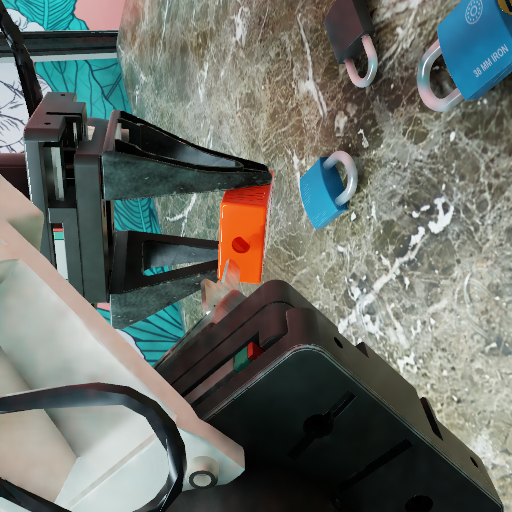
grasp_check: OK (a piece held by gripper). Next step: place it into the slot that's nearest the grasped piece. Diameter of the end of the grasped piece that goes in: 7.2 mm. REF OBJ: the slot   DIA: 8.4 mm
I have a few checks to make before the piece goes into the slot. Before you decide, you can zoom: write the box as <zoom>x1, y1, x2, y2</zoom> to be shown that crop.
<zoom>180, 230, 280, 330</zoom>
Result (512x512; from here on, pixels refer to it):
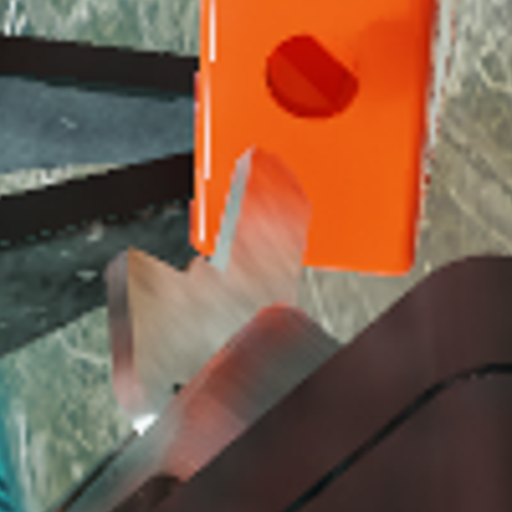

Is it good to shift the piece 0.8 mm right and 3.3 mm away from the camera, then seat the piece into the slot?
Not yet. That move goes the wrong way. Tilt the piece's back end 8° away from the camera, pivoting on its leading end. Shift the piece 0.8 mm right and 3.3 mm towards the camera. Then guide it straight in.
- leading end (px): (277, 171)
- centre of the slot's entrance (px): (312, 77)
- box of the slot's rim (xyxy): [264, 33, 360, 120]
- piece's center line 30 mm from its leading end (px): (244, 322)
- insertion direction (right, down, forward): [0.10, -0.47, 0.88]
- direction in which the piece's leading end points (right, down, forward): [0.05, -0.36, 0.93]
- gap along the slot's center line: 11.5 mm
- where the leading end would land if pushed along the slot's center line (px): (294, 107)
